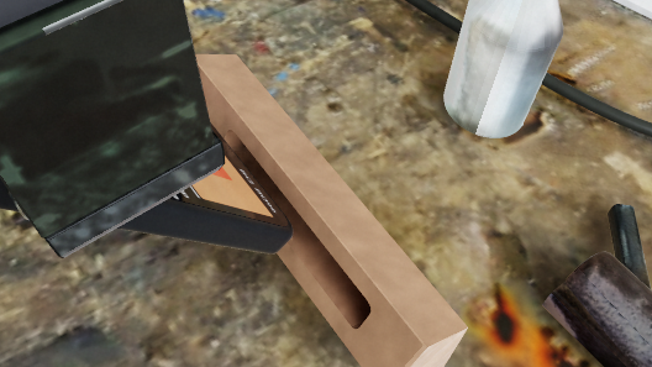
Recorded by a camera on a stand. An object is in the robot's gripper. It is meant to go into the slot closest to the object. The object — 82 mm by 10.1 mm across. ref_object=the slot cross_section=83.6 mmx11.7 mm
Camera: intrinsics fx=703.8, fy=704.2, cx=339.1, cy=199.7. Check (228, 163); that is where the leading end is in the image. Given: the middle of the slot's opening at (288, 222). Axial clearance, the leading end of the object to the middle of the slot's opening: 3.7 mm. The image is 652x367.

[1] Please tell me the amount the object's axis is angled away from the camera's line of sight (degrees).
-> 36°
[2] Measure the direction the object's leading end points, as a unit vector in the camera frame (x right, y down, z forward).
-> [0.42, 0.15, 0.89]
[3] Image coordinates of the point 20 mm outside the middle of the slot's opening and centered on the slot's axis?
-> (241, 232)
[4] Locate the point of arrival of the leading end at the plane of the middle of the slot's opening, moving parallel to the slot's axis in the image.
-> (236, 162)
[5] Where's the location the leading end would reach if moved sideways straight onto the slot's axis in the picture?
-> (280, 224)
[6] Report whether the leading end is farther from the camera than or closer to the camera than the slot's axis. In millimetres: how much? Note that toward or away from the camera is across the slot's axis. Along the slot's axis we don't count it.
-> Farther, 22 mm
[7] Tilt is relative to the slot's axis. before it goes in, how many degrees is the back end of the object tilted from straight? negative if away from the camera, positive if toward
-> +20°
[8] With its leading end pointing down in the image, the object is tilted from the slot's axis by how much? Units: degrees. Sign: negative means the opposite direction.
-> 14
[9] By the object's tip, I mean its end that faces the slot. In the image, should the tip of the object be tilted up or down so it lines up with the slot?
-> up
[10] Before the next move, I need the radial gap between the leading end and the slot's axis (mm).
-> 31 mm
